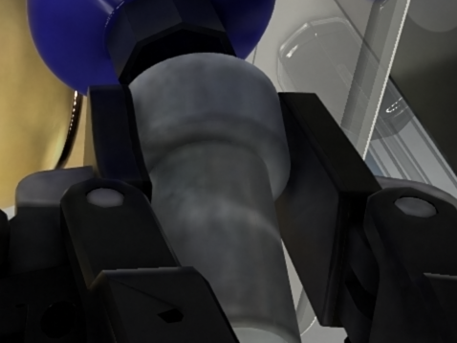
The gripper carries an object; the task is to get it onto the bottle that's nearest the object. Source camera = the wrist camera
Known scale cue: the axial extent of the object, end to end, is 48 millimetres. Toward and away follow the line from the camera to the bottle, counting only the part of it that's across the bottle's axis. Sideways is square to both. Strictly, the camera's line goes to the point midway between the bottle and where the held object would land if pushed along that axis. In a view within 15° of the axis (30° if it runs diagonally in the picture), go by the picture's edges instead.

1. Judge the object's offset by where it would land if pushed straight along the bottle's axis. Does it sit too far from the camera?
Yes.
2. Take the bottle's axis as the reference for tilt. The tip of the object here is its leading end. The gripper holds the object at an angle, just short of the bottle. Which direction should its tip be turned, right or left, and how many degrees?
Left, 8 degrees
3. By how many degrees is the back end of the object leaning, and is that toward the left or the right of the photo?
8°, toward the left.
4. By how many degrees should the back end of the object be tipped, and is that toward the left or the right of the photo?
8°, toward the right.
